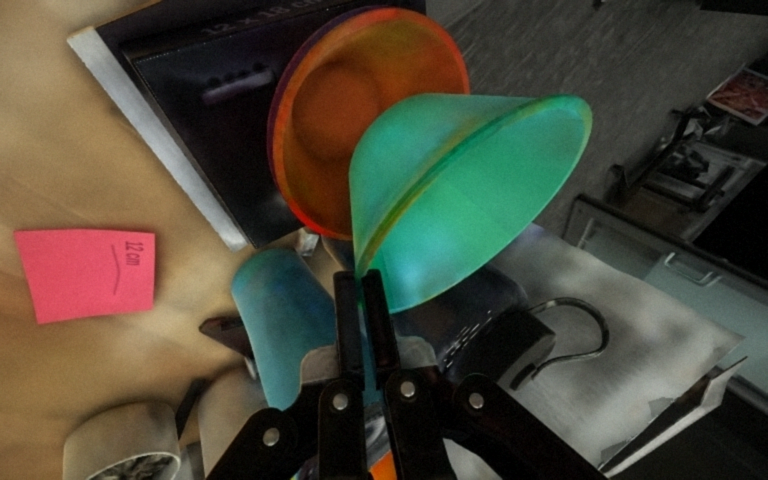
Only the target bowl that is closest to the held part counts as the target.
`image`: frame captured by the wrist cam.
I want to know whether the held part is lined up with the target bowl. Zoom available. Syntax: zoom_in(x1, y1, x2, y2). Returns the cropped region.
zoom_in(180, 0, 550, 370)
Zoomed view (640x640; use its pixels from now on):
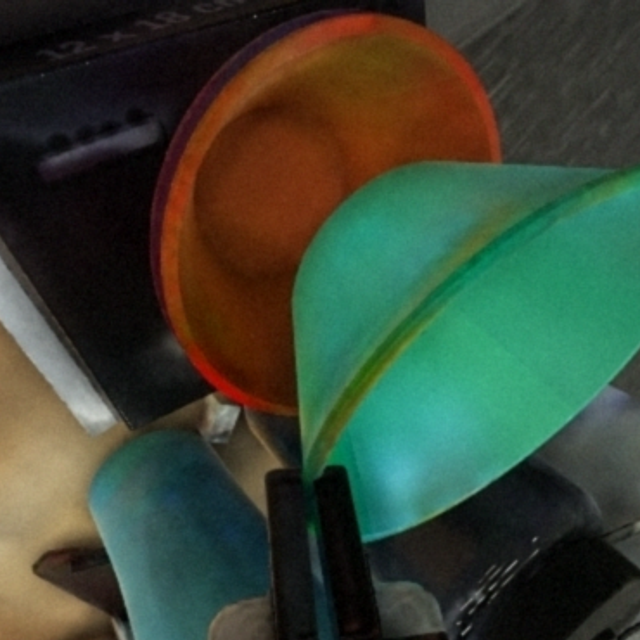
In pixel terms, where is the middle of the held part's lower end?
x=384, y=262
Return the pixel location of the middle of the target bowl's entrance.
x=357, y=250
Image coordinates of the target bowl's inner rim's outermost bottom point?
x=268, y=401
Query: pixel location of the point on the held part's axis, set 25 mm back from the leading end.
x=435, y=316
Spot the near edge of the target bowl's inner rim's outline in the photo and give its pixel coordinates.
x=204, y=154
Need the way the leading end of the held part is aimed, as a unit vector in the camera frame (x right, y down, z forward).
[-0.54, -0.71, 0.45]
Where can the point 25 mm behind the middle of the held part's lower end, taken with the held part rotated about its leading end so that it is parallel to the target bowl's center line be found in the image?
x=439, y=296
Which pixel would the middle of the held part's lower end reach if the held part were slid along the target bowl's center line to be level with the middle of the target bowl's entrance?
x=359, y=246
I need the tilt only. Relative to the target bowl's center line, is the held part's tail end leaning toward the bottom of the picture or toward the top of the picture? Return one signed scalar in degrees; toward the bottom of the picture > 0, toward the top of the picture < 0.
+11
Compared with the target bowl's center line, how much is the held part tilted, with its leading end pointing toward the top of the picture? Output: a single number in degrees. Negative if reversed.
+11
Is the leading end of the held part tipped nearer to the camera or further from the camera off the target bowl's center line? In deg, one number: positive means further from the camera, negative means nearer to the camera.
-10
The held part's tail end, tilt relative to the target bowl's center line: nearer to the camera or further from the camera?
further
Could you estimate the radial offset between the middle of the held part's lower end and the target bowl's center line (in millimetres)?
1
